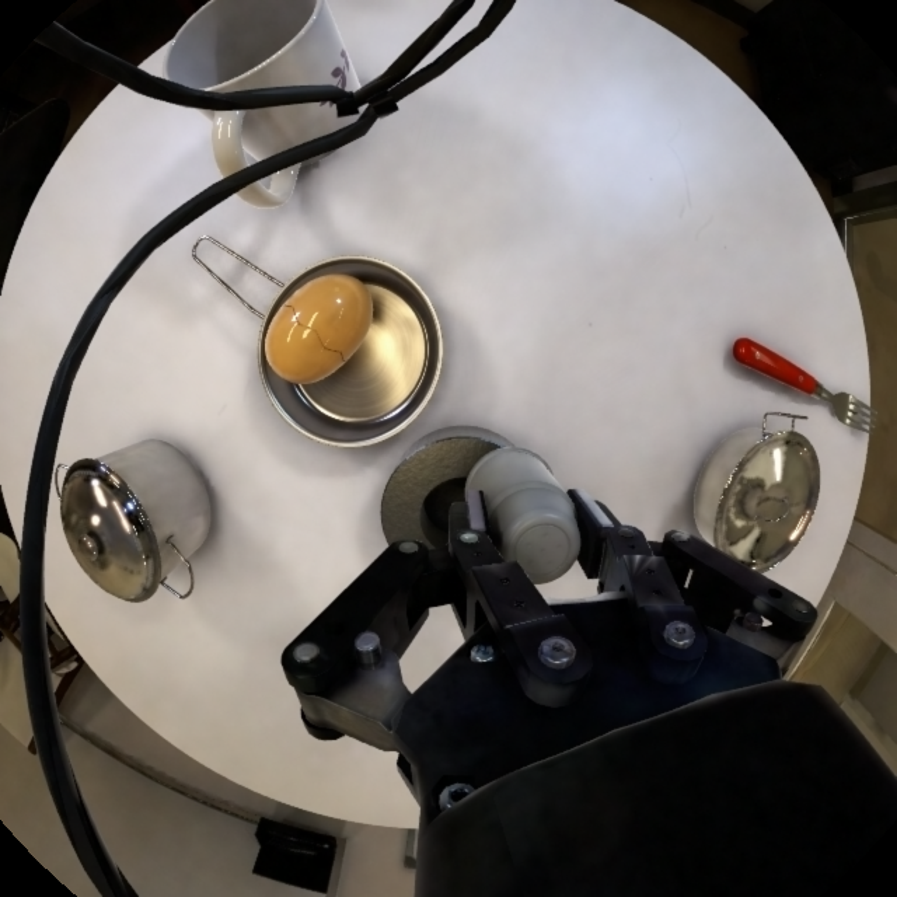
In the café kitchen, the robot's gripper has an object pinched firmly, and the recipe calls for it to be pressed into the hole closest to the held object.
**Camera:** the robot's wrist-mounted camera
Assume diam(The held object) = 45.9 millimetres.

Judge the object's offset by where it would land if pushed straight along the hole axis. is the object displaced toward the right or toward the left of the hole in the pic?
toward the right
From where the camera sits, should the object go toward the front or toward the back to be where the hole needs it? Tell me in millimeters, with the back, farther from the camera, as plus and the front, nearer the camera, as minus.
+13 mm
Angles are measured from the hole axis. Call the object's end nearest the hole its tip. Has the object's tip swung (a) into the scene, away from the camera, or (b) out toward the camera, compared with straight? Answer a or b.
a
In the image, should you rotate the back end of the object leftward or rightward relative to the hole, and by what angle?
Leftward, 2.1°
